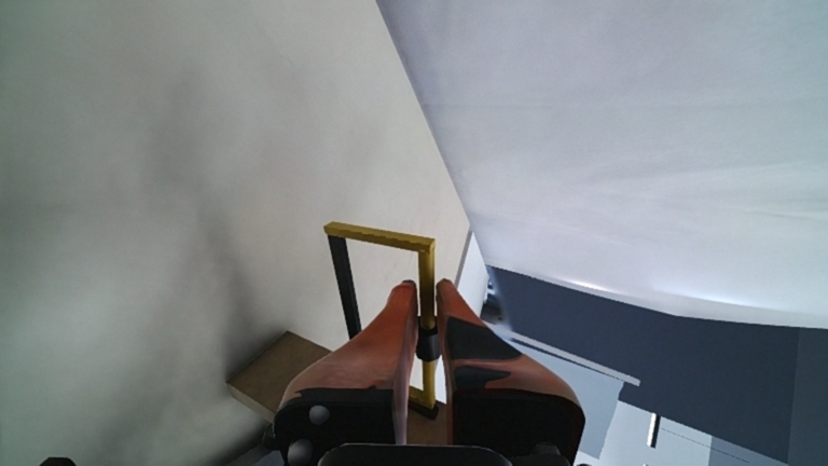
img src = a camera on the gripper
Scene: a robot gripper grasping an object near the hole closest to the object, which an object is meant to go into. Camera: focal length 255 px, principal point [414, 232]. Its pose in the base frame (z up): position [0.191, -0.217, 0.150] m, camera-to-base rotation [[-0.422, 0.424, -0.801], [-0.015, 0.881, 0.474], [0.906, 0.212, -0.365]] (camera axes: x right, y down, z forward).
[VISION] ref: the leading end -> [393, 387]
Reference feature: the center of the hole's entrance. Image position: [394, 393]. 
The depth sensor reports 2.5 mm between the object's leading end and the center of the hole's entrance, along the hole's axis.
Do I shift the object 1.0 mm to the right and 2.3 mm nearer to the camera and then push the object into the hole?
No. Swing the object's rear end 5 degrees to the right, pivoting on its leading end. Then make that move, and slide it straight in.

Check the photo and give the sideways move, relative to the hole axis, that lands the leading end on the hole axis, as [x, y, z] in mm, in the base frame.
[1.6, -0.1, 1.9]

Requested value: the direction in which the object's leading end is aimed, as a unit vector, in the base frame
[0.00, 1.00, 0.06]

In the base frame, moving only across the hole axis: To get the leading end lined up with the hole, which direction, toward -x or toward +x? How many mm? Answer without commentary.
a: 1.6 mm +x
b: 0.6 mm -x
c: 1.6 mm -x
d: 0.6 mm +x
a
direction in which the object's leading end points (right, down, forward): [0.04, 0.89, 0.45]
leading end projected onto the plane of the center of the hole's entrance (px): [393, 389]
